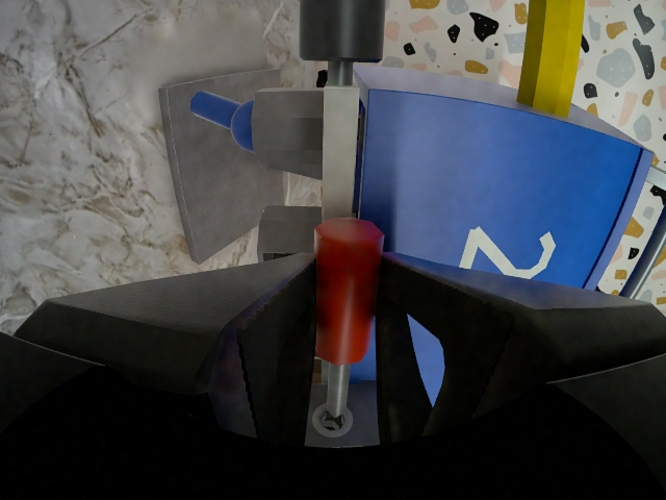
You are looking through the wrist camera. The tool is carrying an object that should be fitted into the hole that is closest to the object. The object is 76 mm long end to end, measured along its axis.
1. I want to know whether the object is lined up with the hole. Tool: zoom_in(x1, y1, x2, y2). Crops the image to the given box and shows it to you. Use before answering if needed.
zoom_in(270, 360, 380, 470)
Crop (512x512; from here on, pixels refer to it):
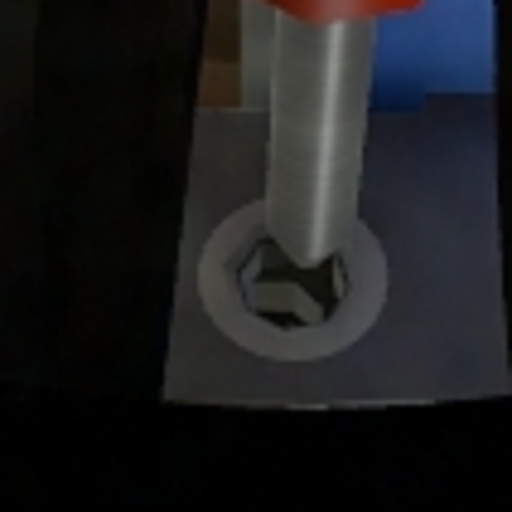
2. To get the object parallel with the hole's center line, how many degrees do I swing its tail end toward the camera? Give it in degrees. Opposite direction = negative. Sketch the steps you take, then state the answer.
Leading end at (307, 254)
20 mm back along its center line: (319, 102)
If it were straight, that would be at (316, 136)
The difference has a component of 35.8 px away from the camera
At about 11.64 px/mm, that's 35.8 / 11.64 = 3.1 mm
Its tail end leans asin(3.1 / 20) = 9° that way, so its leading end points toward the camera
=> 9
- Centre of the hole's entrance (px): (293, 275)
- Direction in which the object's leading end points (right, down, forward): [-0.04, 0.90, 0.44]
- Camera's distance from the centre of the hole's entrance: 13.2 cm
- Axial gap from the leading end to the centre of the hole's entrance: 4.6 mm
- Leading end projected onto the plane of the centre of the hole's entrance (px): (305, 277)
